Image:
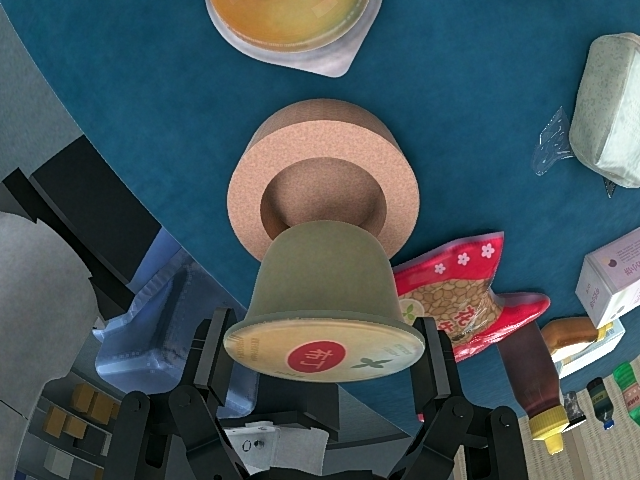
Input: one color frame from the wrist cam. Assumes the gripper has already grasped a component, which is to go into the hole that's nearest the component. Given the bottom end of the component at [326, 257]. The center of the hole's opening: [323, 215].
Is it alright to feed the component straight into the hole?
Not yet. Swing the component's tail end 10° closer to the camera, pivoting on its leading end. Move the component 0.1 cm left and 1.1 cm closer to the camera. Then slide it straight in.

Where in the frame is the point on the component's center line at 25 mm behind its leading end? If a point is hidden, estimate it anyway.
[325, 304]

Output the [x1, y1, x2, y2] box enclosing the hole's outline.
[260, 157, 386, 261]

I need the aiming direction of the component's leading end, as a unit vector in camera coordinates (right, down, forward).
[0.03, -0.77, 0.64]

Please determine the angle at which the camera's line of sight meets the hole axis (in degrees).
35

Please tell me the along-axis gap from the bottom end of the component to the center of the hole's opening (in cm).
1.9

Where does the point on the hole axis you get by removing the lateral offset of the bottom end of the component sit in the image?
[323, 240]

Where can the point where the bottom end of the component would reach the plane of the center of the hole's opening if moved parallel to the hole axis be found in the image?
[325, 232]

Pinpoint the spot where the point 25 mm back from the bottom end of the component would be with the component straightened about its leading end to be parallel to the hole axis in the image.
[327, 298]
